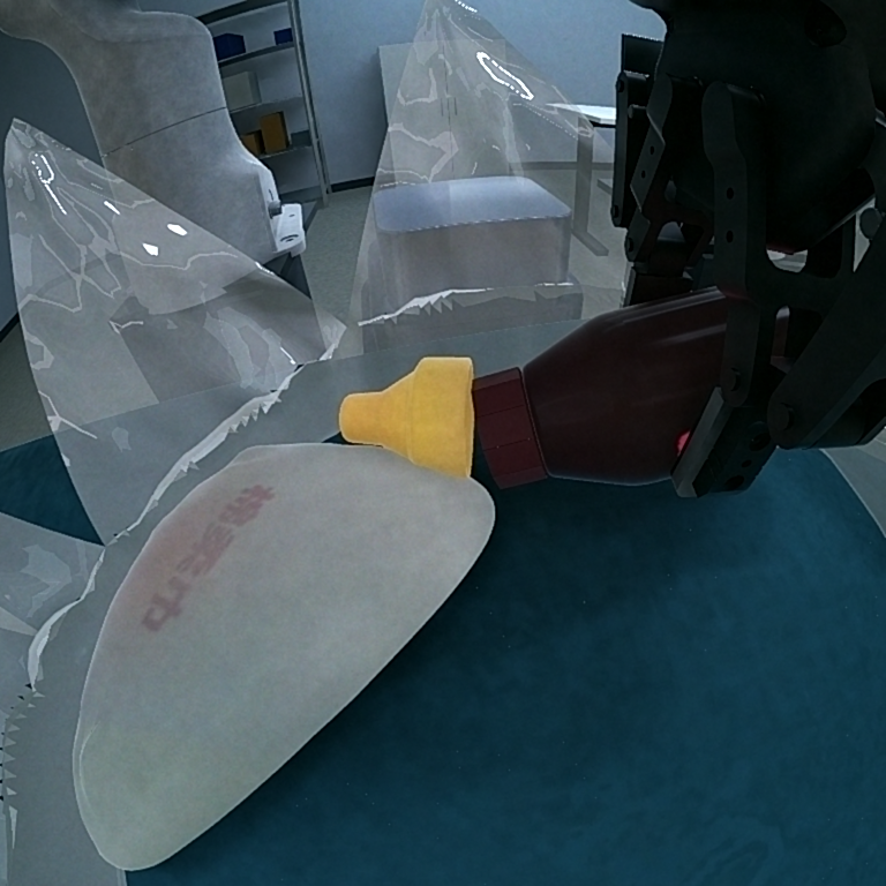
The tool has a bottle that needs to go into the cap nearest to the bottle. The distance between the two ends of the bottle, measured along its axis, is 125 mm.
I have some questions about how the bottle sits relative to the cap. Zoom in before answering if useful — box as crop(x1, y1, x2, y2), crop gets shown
crop(410, 260, 770, 620)
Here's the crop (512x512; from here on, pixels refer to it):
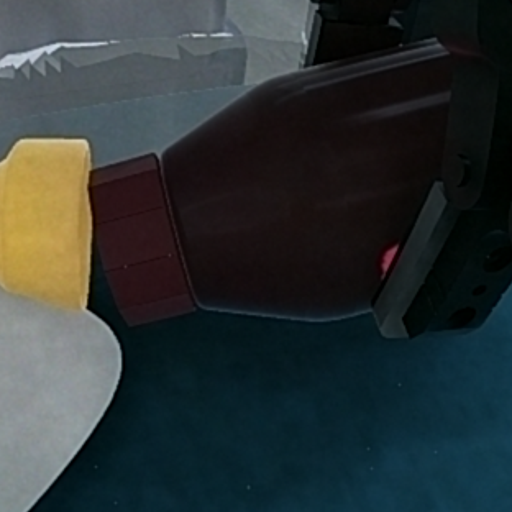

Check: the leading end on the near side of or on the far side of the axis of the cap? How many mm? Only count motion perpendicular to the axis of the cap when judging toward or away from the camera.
Hard to tell from this view: somewhere between 22.0 mm to the near side and 2.0 mm to the far side. A closer look or another angle would help.

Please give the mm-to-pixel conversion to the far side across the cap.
0.3

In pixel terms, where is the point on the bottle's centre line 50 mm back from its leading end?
[323, 193]

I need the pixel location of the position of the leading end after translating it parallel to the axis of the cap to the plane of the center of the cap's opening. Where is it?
[83, 247]

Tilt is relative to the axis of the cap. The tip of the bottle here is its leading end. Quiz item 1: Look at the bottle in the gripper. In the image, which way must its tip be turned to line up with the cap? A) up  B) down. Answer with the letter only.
A

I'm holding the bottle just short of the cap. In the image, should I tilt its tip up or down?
Up

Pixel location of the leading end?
[112, 248]

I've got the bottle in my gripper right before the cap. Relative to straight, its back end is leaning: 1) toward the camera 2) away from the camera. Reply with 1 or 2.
1

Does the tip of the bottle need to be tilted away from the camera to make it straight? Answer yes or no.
no

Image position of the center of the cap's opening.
[86, 228]

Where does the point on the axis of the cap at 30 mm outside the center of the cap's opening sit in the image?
[210, 231]

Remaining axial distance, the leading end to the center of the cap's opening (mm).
6.7 mm

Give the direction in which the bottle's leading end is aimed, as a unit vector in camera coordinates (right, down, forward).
[-0.93, 0.24, 0.26]

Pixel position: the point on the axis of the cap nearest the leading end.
[113, 229]

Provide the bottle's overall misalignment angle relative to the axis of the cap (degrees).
17.5 degrees
